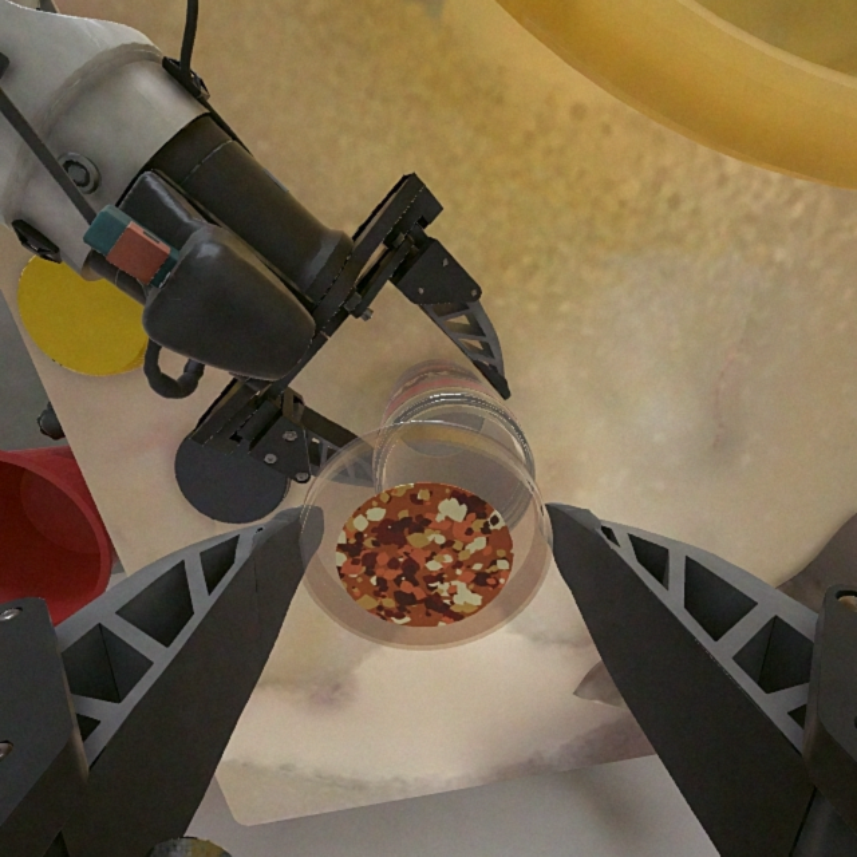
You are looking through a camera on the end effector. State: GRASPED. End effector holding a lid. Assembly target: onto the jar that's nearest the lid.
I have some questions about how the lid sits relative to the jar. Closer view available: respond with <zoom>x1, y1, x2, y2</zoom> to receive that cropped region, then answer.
<zoom>230, 260, 660, 690</zoom>
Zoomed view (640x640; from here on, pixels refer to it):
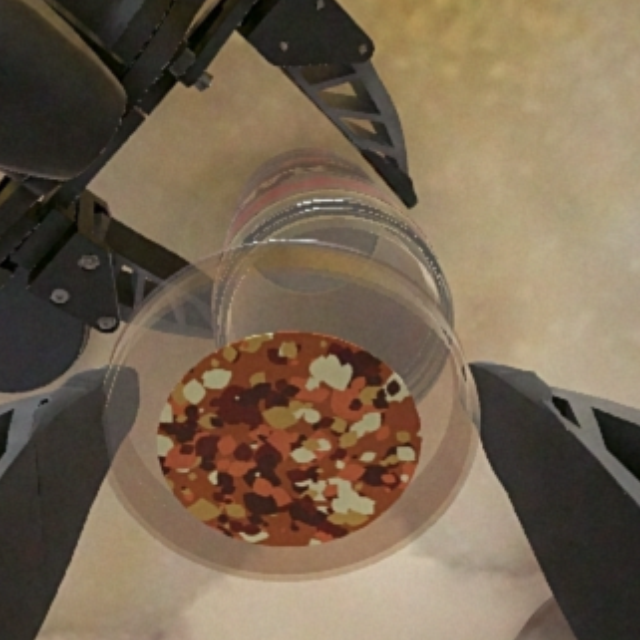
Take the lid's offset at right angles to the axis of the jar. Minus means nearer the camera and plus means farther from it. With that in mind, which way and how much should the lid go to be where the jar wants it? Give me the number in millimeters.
+4.5 mm
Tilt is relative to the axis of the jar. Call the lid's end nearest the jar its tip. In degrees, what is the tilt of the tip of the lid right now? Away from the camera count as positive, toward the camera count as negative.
-7°
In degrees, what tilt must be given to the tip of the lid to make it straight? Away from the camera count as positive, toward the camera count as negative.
+7°
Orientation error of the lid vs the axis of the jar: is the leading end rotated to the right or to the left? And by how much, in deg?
1 deg right
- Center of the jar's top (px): [336, 335]
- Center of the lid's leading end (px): [288, 403]
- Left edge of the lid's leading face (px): [112, 427]
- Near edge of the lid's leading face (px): [260, 238]
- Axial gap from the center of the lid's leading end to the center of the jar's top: 38.1 mm
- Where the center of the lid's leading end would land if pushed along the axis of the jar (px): [285, 325]
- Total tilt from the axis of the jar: 7 deg
